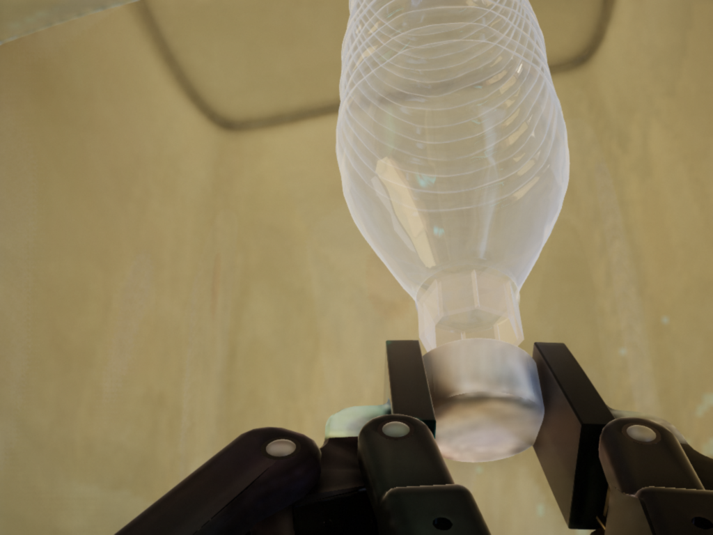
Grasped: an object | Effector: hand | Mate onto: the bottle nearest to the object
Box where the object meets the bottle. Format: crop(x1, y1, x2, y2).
crop(380, 230, 600, 450)
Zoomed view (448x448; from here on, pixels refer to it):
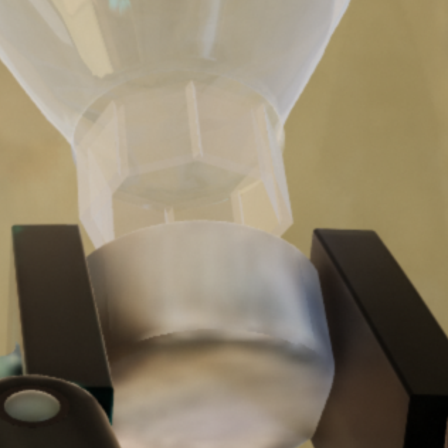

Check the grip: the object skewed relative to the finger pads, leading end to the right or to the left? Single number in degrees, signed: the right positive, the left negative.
0

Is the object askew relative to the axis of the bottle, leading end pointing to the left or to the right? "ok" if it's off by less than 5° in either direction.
ok

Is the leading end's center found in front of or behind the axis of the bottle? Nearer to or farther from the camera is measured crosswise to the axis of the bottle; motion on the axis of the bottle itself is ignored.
Behind

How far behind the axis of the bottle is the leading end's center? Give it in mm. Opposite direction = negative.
+4
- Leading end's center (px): (189, 295)
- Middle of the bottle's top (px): (185, 221)
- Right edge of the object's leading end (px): (322, 283)
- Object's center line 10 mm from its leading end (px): (198, 374)
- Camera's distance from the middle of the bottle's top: 17.4 cm
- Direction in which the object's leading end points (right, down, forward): [0.01, -0.73, 0.69]
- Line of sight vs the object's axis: 55°
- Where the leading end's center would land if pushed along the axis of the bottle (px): (184, 245)
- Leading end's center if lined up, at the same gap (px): (190, 271)
